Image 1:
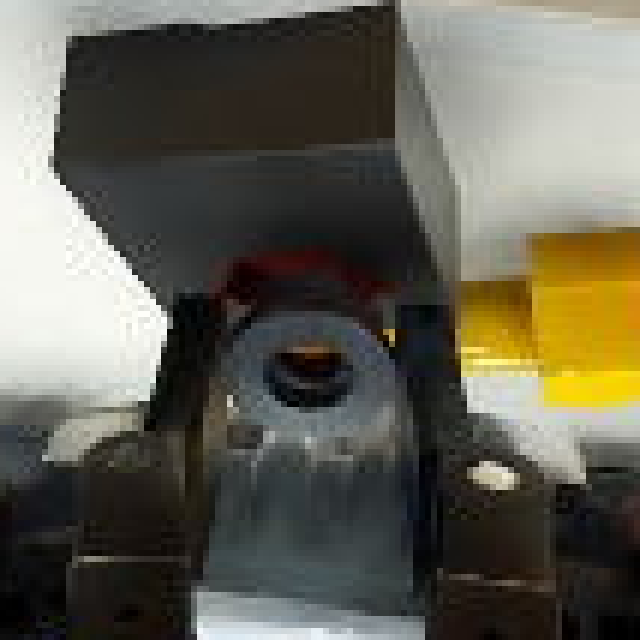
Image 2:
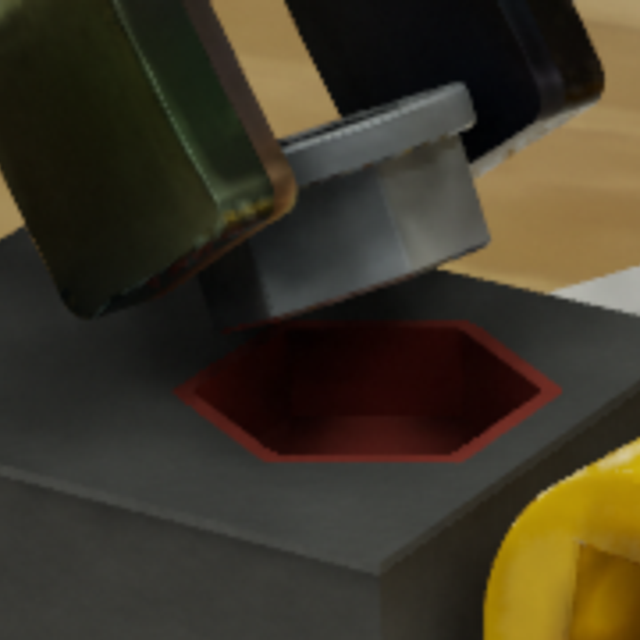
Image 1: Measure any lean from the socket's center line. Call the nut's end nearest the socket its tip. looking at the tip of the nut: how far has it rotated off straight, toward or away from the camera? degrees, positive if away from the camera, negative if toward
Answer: +27°
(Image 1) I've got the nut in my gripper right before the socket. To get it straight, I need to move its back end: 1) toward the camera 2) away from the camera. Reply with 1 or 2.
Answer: 2
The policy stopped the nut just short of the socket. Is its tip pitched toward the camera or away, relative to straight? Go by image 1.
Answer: Its tip is pitched away from the camera.
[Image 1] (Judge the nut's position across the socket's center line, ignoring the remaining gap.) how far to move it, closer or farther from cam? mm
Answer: farther, 3.1 mm
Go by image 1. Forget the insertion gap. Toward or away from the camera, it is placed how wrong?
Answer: Too much toward the camera
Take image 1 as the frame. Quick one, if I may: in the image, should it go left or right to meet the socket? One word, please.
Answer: left
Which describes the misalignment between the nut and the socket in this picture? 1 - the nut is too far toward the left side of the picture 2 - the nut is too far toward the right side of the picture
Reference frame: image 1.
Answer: 2
